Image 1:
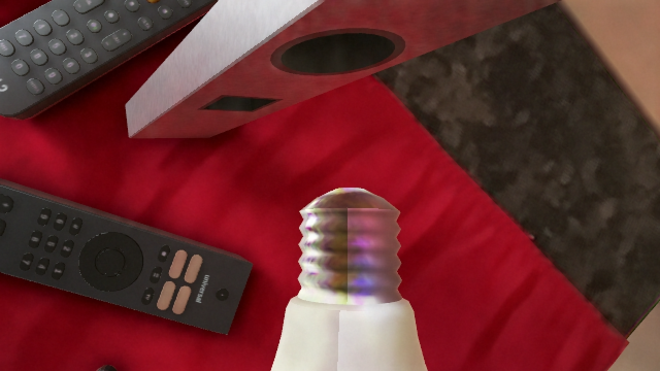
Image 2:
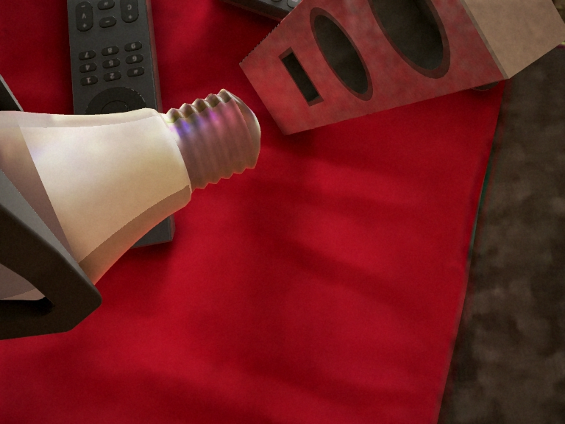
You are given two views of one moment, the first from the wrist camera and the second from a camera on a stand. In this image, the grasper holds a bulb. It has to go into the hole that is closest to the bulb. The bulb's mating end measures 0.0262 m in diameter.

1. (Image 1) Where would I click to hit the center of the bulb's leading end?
[349, 190]
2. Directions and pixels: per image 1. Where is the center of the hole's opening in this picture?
[337, 56]
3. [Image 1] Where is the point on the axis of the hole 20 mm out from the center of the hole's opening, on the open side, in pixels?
[345, 136]
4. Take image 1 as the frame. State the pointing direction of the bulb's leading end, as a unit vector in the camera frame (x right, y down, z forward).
[0.01, -0.99, 0.16]
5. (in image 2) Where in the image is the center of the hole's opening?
[340, 55]
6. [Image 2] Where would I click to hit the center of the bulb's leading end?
[255, 122]
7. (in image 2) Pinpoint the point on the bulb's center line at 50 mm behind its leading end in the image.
[102, 182]
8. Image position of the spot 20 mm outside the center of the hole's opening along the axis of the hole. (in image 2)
[288, 89]
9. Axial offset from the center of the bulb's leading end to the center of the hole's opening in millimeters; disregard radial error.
33.8 mm
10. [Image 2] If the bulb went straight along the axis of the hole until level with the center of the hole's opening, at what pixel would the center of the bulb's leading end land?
[342, 65]
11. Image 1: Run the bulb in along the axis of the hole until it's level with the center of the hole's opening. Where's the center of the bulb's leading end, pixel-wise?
[337, 62]
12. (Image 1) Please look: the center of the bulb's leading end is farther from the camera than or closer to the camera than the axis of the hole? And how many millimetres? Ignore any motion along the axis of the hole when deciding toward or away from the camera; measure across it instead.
farther, 4.9 mm
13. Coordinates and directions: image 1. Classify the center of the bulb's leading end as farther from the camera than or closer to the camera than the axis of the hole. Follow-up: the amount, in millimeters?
farther, 4.9 mm
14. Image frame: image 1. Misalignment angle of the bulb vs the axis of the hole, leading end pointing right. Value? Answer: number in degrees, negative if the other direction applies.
6
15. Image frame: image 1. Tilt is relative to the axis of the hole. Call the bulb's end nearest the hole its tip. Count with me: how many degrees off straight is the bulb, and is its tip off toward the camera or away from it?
11 degrees, away from the camera.
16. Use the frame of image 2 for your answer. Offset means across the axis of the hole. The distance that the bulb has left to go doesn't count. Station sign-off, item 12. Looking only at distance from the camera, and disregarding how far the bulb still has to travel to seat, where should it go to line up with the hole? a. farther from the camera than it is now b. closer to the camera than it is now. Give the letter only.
b
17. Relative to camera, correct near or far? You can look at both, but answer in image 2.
Near
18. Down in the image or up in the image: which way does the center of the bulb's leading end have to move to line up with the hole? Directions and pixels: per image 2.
up
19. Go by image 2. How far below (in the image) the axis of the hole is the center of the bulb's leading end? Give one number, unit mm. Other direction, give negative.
3.0
